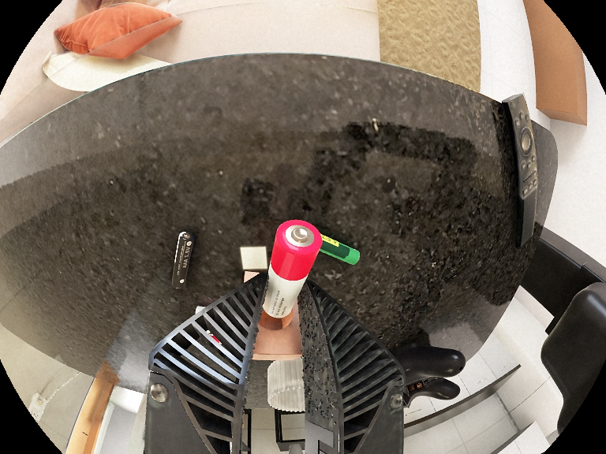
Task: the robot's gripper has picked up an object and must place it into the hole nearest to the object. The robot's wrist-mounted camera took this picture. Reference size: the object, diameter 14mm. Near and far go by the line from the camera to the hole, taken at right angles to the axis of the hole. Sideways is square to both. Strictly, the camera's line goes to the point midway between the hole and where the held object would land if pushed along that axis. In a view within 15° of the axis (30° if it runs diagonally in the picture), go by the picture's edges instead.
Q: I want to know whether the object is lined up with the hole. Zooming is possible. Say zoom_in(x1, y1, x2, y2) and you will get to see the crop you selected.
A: zoom_in(210, 240, 330, 360)
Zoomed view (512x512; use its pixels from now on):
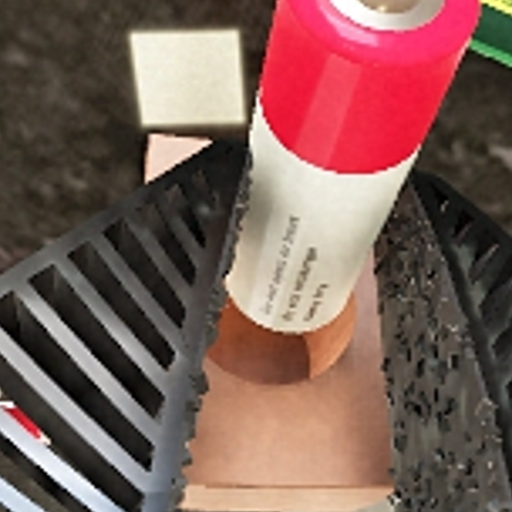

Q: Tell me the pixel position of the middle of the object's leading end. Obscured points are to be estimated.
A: (288, 275)

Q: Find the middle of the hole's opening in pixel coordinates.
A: (271, 302)

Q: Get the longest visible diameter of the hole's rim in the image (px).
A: 174

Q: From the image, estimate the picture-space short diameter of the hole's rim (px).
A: 159

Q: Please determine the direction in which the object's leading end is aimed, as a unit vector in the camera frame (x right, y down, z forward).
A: [-0.22, 0.69, 0.69]

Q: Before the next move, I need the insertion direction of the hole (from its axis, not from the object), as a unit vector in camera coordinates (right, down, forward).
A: [-0.25, 0.61, 0.76]

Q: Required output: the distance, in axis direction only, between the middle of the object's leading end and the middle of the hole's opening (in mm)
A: 4.3

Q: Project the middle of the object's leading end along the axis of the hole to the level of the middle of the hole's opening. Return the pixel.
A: (282, 287)

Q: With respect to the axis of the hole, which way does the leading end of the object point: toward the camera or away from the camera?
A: toward

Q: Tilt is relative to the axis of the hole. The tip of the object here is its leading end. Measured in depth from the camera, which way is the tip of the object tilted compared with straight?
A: Toward the camera

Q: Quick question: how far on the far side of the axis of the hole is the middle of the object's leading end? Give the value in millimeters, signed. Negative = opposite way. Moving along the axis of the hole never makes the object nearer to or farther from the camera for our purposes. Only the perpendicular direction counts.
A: 2.3

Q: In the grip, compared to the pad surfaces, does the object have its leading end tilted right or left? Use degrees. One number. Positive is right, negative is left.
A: 4
